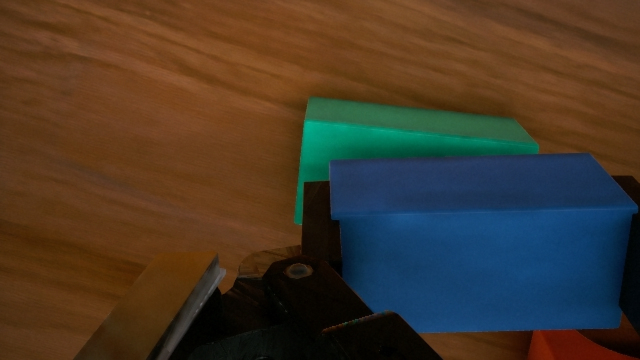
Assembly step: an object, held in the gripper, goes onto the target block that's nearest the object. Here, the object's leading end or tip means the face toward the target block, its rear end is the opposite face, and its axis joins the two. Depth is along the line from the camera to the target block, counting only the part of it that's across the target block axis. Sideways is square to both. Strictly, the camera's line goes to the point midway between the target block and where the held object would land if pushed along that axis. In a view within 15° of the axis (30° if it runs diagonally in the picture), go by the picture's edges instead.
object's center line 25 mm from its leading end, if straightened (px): (474,254)
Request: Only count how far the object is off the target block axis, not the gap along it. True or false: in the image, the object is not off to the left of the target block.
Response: True
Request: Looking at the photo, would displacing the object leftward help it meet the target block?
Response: Yes
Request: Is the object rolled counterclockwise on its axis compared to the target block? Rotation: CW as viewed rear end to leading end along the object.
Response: yes
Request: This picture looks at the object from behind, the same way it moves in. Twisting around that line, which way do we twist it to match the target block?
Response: Clockwise.
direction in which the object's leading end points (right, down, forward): [-0.01, -0.40, 0.92]
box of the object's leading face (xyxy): [328, 151, 590, 267]
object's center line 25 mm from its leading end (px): (477,264)
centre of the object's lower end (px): (456,211)
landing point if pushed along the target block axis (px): (447,188)
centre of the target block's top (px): (414,186)
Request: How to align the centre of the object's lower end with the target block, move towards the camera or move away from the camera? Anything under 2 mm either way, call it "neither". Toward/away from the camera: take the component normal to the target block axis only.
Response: towards
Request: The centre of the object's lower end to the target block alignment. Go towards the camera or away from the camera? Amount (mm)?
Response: towards, 3.4 mm
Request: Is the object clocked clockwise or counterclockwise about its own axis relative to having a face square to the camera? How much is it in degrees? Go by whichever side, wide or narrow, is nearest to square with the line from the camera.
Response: clockwise, 22°
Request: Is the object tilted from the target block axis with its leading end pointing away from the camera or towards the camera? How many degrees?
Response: towards, 6°
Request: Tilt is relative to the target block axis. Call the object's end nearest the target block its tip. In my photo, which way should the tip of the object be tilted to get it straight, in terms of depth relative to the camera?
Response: Away from the camera
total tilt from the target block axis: 6°
